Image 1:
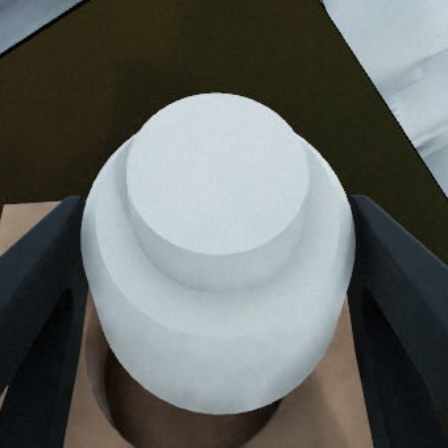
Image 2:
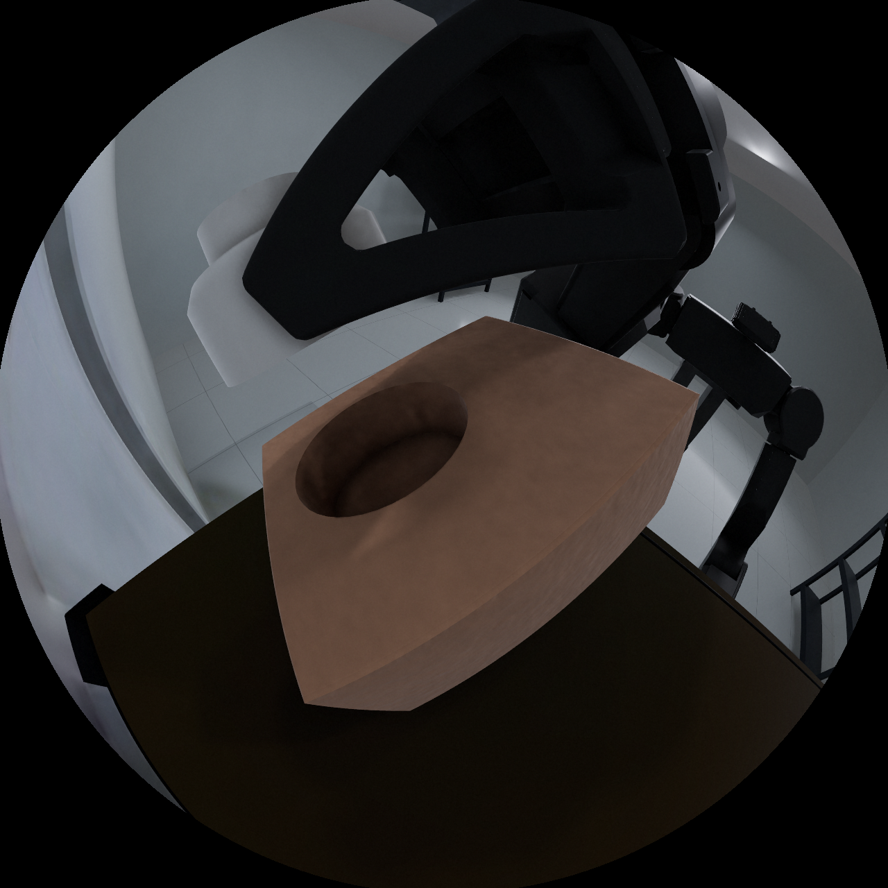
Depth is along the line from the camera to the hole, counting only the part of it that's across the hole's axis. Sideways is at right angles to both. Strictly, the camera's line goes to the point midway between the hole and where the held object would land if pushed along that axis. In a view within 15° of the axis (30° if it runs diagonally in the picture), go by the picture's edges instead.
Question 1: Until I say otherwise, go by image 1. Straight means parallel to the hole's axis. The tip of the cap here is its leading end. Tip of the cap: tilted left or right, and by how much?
Left by 3°
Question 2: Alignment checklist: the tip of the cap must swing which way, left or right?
right
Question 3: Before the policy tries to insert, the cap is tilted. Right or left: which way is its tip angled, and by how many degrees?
Left, 3 degrees
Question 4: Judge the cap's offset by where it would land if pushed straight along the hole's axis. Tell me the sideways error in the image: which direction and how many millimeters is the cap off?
Right, 8.0 mm
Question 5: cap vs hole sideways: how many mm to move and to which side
8.0 mm, left
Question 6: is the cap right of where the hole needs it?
yes
